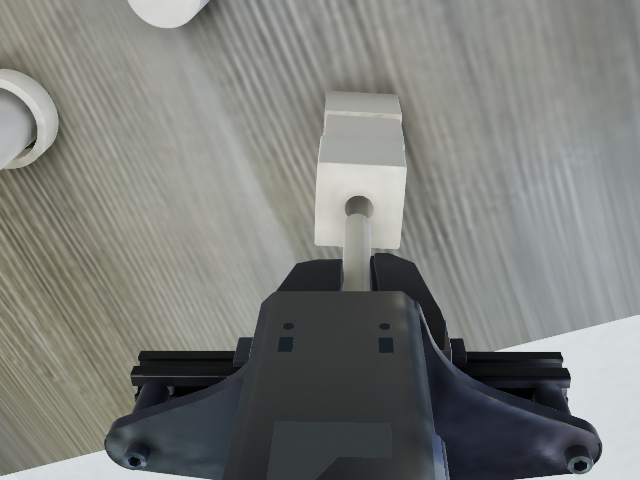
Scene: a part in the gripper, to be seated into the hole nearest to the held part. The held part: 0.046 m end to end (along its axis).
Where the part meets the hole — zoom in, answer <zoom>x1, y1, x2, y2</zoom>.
<zoom>290, 170, 390, 270</zoom>
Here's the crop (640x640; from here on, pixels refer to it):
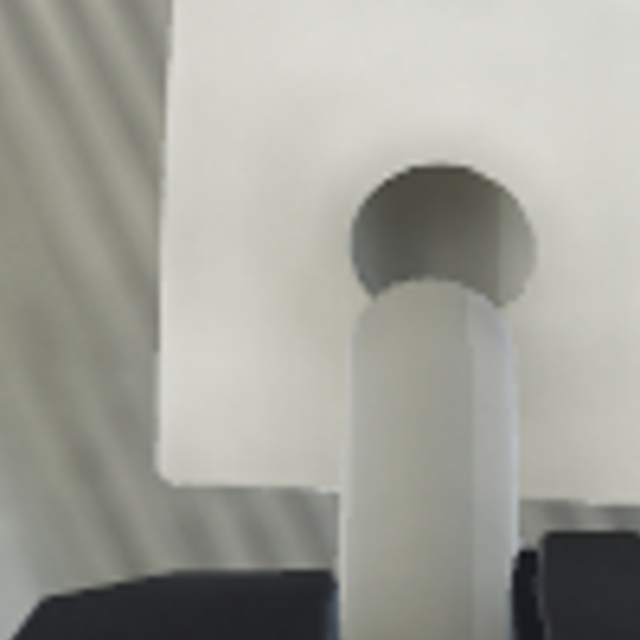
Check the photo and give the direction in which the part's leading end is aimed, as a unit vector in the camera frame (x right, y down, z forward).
[0.05, -0.49, 0.87]
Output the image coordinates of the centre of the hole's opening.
x=441, y=248
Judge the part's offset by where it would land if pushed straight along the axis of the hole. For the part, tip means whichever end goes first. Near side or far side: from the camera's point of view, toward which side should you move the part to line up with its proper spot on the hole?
Near side
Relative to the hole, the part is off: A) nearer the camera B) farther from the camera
B
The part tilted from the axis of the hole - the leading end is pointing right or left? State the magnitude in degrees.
Right, 1°
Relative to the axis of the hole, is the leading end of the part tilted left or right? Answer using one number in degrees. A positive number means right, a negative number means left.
1
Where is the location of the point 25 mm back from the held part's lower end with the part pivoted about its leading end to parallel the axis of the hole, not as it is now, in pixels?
x=434, y=593
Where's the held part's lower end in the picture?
x=429, y=349
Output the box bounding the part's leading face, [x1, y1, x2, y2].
[346, 275, 513, 421]
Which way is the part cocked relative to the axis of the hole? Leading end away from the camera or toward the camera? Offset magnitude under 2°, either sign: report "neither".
neither
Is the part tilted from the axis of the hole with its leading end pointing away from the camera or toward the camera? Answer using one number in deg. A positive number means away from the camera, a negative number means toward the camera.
-1
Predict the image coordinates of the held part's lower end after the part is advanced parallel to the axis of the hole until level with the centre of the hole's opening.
x=429, y=330
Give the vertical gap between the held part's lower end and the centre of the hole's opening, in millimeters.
2 mm
